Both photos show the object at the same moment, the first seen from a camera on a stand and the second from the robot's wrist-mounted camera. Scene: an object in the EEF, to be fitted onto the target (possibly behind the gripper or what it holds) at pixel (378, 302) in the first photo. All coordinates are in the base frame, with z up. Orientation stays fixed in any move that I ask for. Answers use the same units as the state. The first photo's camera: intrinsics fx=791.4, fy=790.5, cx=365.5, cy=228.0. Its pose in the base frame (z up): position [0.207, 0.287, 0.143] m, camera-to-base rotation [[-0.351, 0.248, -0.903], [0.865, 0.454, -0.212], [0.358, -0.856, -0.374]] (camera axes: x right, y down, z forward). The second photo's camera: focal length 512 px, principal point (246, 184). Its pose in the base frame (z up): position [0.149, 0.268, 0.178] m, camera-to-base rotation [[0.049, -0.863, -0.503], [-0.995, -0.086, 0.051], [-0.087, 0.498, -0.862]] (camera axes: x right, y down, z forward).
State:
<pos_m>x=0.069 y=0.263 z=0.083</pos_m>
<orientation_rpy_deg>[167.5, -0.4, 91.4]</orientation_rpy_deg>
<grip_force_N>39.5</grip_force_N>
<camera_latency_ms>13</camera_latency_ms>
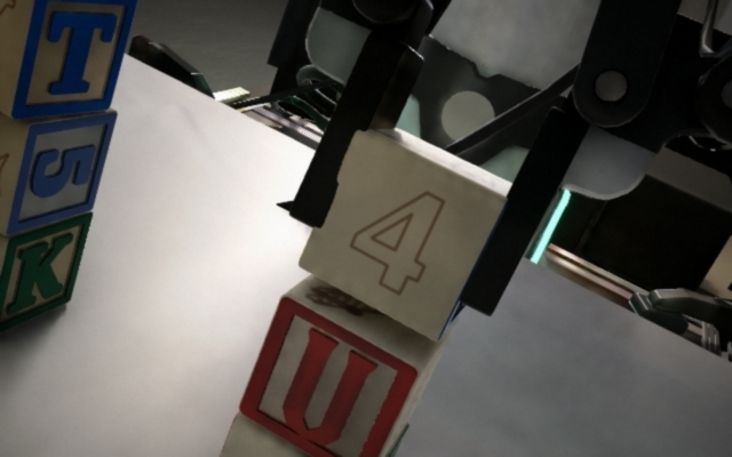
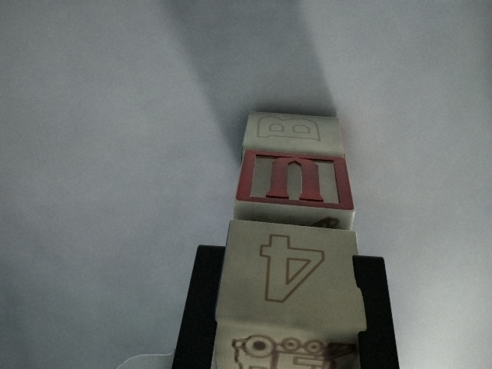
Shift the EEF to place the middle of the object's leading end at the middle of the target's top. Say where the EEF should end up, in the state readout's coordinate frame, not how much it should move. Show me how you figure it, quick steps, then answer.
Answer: Now at x=0.069 y=0.263 z=0.083
Move by x=0.000 y=0.000 z=-0.003
x: 0.069 + 0.000 = 0.069
y: 0.263 + 0.000 = 0.263
z: 0.083 - 0.003 = 0.080
So: x=0.069 y=0.263 z=0.080
